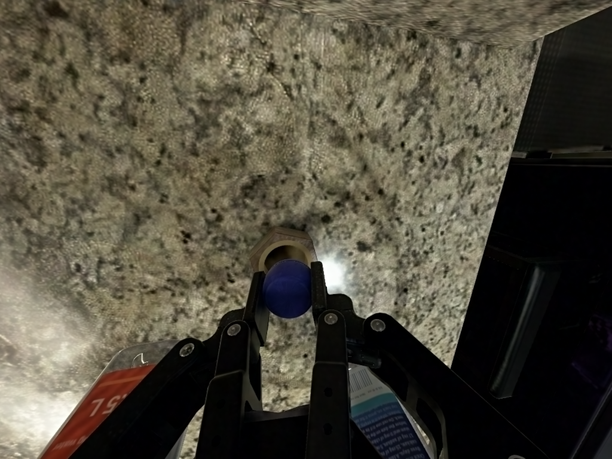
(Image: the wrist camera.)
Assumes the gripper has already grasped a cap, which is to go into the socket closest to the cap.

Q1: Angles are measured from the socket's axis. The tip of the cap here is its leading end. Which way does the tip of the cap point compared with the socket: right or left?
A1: Right
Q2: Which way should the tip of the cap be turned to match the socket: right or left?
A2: Left
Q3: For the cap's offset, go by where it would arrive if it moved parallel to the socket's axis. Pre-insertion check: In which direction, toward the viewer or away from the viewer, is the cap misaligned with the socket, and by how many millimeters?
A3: Toward the viewer, 1.4 mm
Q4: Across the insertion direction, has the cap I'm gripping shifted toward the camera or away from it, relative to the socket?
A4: It has shifted toward the camera.
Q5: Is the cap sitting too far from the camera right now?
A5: No
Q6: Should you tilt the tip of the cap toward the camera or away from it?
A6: toward
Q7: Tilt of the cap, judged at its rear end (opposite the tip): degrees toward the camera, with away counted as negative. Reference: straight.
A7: 4°
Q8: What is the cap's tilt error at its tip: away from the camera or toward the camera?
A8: The tip is off by 4° away from the camera.
